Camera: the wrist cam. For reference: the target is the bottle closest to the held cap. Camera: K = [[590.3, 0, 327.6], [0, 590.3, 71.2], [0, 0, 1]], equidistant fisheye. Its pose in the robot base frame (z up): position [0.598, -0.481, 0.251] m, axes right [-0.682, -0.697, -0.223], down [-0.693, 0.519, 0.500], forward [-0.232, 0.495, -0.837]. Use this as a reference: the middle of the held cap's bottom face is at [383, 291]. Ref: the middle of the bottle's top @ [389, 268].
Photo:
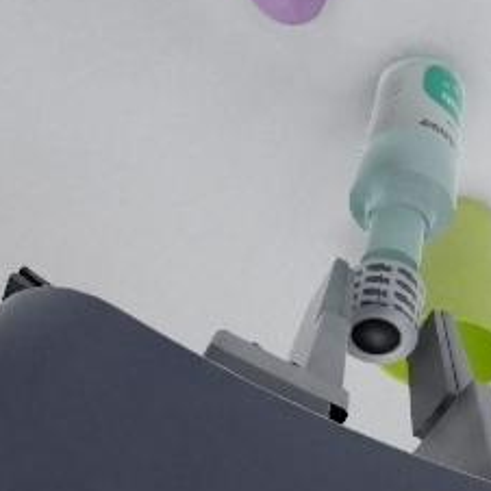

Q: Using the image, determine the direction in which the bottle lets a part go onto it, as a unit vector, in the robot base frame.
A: [0.00, 0.00, -1.00]
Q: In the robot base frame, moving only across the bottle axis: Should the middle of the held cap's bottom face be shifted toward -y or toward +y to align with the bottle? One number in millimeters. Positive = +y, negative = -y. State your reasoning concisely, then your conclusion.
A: Move to the right ≈ 0.2 mm, along [-0.74, -0.67, 0.00]
Move away from the viewer ≈ -3.4 mm, along [-0.67, 0.74, 0.00]
y: 0.2 × -0.67 + -3.4 × 0.74 = -2.6 mm
=> -2.6
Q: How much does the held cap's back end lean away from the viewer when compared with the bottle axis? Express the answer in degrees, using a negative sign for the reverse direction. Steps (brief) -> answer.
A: If it were straight, the held cap would be seen about 52° from end-on
It's seen about 38° from end-on
Its back end leans 52 - 38 = 14° toward the viewer, so its leading end points away from the viewer
=> -14
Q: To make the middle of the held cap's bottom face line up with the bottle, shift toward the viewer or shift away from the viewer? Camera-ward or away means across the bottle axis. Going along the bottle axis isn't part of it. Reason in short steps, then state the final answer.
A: Leading end at [383, 291], bottle at [389, 268]
Gap along the axis ≈ 7.9 mm
Pushed straight on, it lands at [387, 274]
Its miss has a component of 6.3 px away from the viewer
Scale that way ≈ 1.85 px/mm
Offset = 6.3 / 1.85 = 3.4 mm
=> toward
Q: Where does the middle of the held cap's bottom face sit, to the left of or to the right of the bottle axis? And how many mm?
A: left, 0.2 mm
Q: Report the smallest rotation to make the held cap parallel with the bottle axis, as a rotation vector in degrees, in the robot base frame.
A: [-12, -9, 0]
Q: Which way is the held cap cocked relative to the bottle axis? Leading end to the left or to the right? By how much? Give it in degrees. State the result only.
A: left, 1 degree
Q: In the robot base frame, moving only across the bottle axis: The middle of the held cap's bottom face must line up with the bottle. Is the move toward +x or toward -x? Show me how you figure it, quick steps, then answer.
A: Move to the right ≈ 0.2 mm, along [-0.74, -0.67, 0.00]
Move away from the viewer ≈ -3.4 mm, along [-0.67, 0.74, 0.00]
x: 0.2 × -0.74 + -3.4 × -0.67 = 2.1 mm
=> +x
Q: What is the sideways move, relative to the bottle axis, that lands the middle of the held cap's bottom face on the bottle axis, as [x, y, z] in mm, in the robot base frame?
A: [2.2, -2.7, 0.0]
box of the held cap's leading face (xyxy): [343, 258, 424, 322]
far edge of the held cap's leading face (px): [377, 321]
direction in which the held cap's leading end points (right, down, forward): [0.18, -0.28, 0.94]
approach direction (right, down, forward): [0.22, -0.50, 0.84]
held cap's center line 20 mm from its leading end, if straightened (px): [373, 339]
